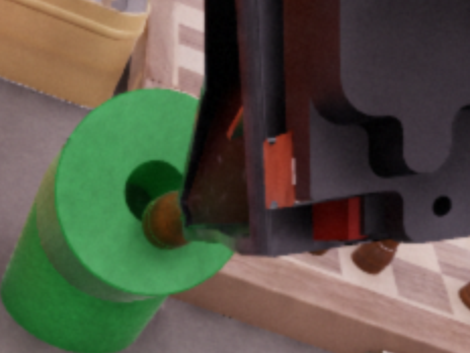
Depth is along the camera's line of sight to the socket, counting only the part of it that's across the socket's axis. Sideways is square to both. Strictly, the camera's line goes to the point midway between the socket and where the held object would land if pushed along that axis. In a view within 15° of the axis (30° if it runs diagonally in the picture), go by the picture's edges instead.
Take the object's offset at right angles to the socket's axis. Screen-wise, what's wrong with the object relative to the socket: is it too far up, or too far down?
It's too far down on the screen.
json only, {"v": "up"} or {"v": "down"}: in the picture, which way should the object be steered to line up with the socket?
{"v": "up"}
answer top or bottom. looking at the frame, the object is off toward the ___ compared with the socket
bottom
